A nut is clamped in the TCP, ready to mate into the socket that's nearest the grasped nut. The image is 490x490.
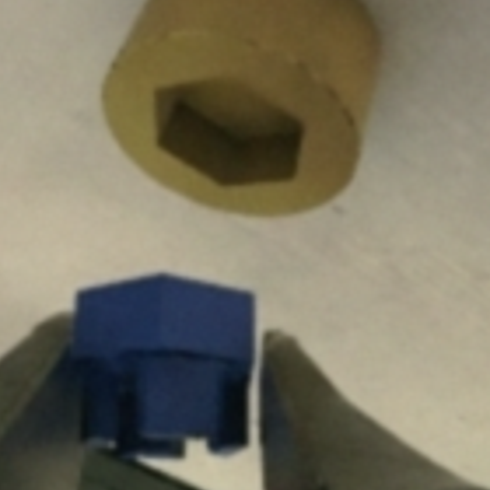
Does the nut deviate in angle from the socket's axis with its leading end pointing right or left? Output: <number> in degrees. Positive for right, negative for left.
-17.0
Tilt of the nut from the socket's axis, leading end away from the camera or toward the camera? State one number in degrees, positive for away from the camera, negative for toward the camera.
-7.3
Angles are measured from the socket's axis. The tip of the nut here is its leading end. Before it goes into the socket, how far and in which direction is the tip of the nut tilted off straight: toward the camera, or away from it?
7.3° toward the camera
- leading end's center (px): (167, 307)
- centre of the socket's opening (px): (226, 135)
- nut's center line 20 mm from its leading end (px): (163, 423)
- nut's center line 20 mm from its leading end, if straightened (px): (129, 412)
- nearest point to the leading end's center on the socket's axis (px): (161, 311)
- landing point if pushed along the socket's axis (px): (232, 129)
